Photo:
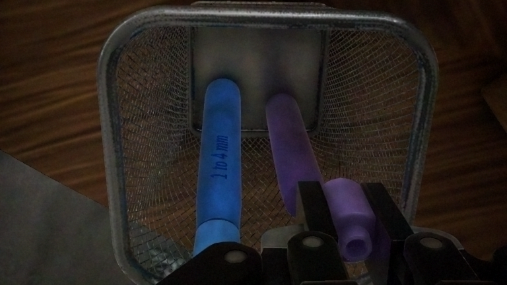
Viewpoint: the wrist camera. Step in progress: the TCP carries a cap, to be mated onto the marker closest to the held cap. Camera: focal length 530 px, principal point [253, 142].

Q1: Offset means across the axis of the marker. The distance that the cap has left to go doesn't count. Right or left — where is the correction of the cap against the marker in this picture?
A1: Left
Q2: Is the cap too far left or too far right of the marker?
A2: right
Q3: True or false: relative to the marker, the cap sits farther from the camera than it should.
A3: False
